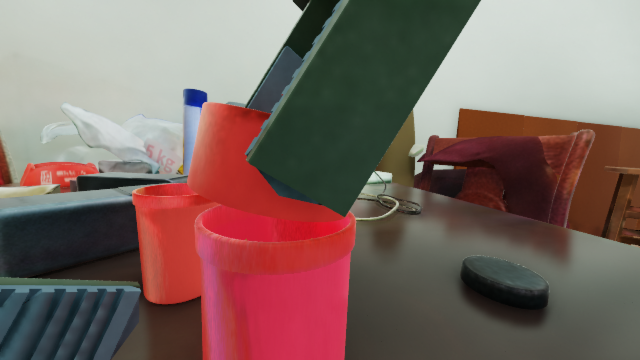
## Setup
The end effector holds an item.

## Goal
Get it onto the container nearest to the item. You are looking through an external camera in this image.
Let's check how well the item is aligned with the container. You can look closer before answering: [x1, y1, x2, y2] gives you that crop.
[140, 60, 440, 360]
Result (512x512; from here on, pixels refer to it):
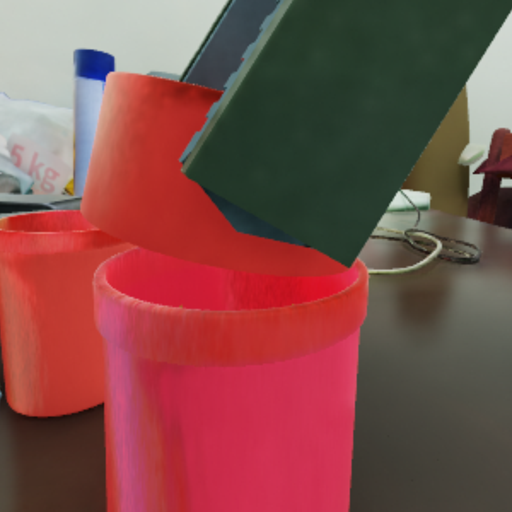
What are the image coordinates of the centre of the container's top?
(239, 261)
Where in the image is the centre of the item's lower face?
(229, 227)
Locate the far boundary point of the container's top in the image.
(238, 234)
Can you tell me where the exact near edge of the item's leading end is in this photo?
(224, 268)
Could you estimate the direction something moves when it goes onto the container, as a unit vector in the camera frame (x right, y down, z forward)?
[-0.04, 0.99, 0.13]
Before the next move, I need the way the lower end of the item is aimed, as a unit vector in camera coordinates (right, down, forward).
[-0.24, 0.96, 0.12]
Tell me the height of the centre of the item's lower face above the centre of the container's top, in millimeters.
5.4 mm
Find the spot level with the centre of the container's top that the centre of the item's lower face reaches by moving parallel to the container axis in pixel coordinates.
(228, 253)
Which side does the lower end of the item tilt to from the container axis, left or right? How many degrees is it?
Left, 11 degrees
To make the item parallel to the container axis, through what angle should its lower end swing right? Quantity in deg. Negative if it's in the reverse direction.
11
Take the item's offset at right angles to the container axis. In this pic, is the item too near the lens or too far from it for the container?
Too far
